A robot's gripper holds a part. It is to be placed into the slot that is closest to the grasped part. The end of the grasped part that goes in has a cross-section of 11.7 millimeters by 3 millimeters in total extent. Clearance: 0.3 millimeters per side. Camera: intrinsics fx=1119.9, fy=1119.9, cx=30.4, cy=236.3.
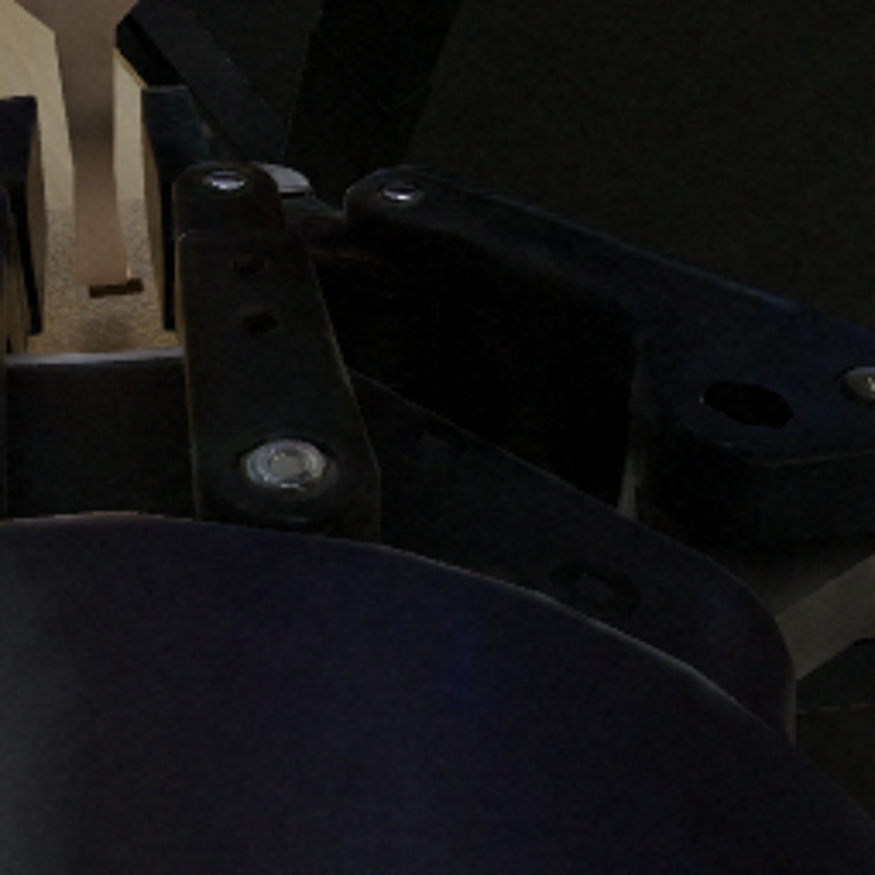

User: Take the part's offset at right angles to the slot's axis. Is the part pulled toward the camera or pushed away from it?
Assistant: pulled
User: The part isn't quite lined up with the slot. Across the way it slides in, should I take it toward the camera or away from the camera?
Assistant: away
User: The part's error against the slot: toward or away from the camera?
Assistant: Toward
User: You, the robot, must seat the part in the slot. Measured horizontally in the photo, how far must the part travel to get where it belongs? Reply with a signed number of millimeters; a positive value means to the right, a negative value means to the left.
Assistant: +3 mm
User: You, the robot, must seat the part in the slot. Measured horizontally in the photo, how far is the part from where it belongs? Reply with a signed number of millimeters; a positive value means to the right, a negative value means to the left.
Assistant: -3 mm
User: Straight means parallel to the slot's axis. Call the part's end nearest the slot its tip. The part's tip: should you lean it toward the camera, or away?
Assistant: toward
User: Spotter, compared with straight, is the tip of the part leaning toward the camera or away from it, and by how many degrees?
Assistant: Away from the camera, 5.0°
